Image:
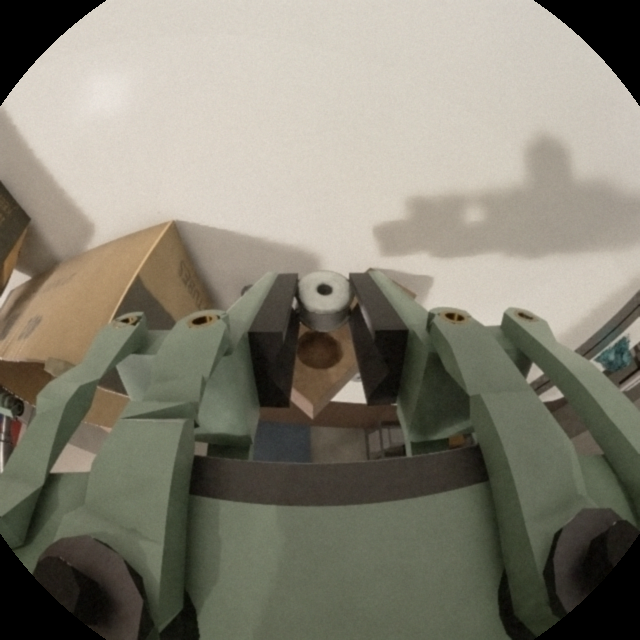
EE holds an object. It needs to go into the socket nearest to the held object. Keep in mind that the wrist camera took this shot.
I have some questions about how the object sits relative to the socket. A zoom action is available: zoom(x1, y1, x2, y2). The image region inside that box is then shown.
zoom(230, 250, 380, 400)
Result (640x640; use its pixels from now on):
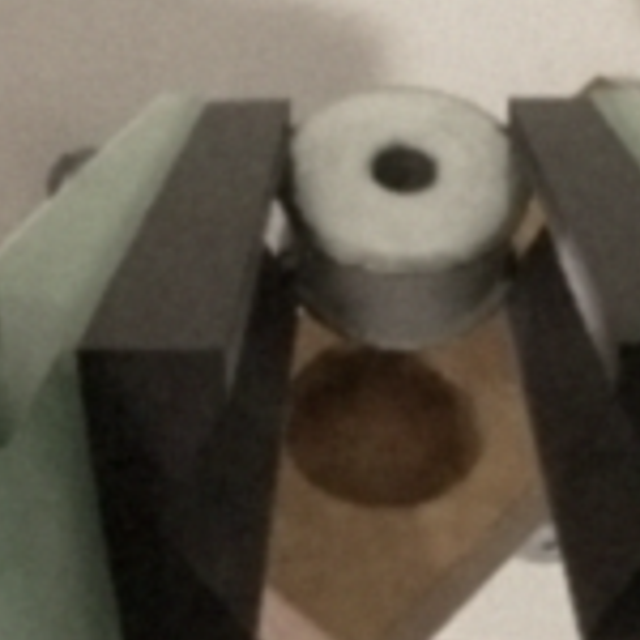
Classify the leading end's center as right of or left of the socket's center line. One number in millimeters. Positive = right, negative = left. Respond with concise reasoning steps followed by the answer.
Leading end at [397, 256], socket at [384, 417]
Gap along the axis ≈ 31.6 mm
Pushed straight in, it lands at [386, 438]
Its miss has a component of 3.3 px right
Scale that way ≈ 8.7 px/mm
Offset = 3.3 / 8.7 = 0.4 mm
Final answer: +0.4
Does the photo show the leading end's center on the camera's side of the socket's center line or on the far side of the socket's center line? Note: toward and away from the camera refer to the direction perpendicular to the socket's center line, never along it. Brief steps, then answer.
Leading end at [397, 256], socket at [384, 417]
Gap along the axis ≈ 31.6 mm
Pushed straight in, it lands at [386, 438]
Its miss has a component of 20.9 px towards the camera
Scale that way ≈ 7.32 px/mm
Offset = 20.9 / 7.32 = 2.9 mm
Final answer: camera's side
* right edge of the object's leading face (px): [516, 263]
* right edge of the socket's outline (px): [488, 423]
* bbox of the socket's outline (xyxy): [279, 335, 487, 509]
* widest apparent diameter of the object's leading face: 238 px
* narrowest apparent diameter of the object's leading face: 183 px
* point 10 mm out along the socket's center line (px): [387, 367]
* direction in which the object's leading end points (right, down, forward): [-0.03, 0.61, 0.79]
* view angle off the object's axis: 40 degrees
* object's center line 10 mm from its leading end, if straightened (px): [402, 179]
